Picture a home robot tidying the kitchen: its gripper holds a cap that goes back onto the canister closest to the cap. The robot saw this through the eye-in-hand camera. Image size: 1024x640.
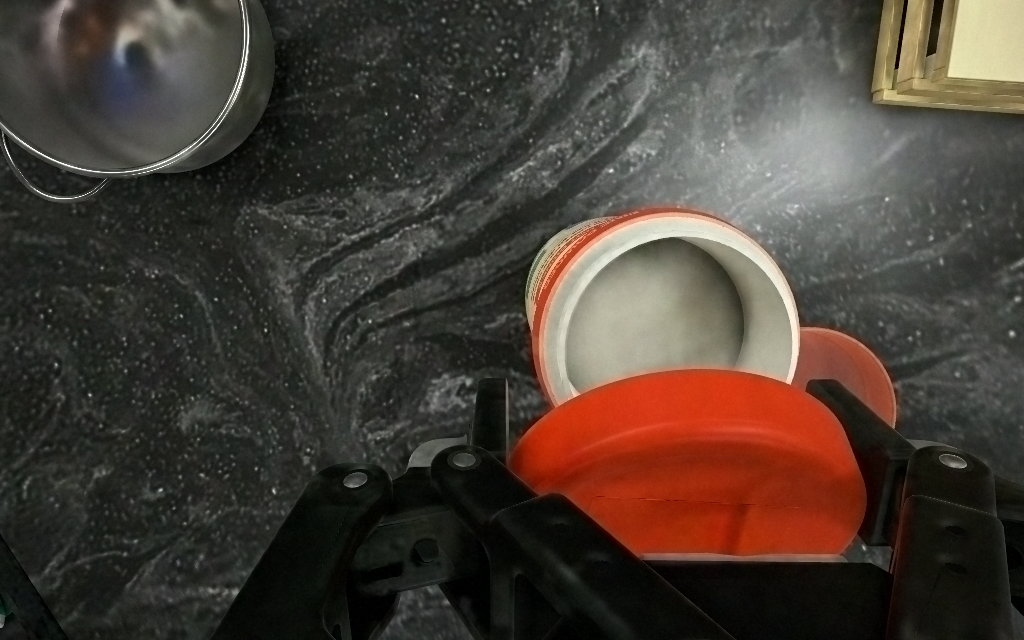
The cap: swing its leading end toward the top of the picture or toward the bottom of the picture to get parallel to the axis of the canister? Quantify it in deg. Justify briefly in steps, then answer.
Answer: Leading end at (670, 481)
10 mm back along its center line: (678, 522)
If it were straight, that would be at (682, 500)
The difference has a component of 26.0 px toward the bottom of the picture
At about 4.56 px/mm, that's 26.0 / 4.56 = 5.7 mm
Its back end leans asin(5.7 / 10) = 35° that way, so its leading end points toward the top of the picture
Final answer: Down, 35 deg
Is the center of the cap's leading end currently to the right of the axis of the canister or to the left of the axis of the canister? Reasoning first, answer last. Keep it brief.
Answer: Leading end at (670, 481), canister at (678, 351)
Gap along the axis ≈ 32.2 mm
Pushed straight on, it lands at (640, 436)
Its miss has a component of 35.6 px left
Scale that way ≈ 3.71 px/mm
Offset = 35.6 / 3.71 = 9.6 mm
Final answer: Left
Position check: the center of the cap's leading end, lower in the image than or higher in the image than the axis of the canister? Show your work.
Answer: Leading end at (670, 481), canister at (678, 351)
Gap along the axis ≈ 32.2 mm
Pushed straight on, it lands at (640, 436)
Its miss has a component of 84.9 px toward the bottom of the picture
Scale that way ≈ 3.62 px/mm
Offset = 84.9 / 3.62 = 23.5 mm
Final answer: Lower
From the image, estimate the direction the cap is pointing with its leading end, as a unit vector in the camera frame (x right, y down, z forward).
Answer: [0.01, -0.68, 0.74]
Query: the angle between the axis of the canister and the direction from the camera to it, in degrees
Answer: 18 deg
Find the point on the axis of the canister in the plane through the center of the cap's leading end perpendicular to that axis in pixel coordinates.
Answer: (718, 378)
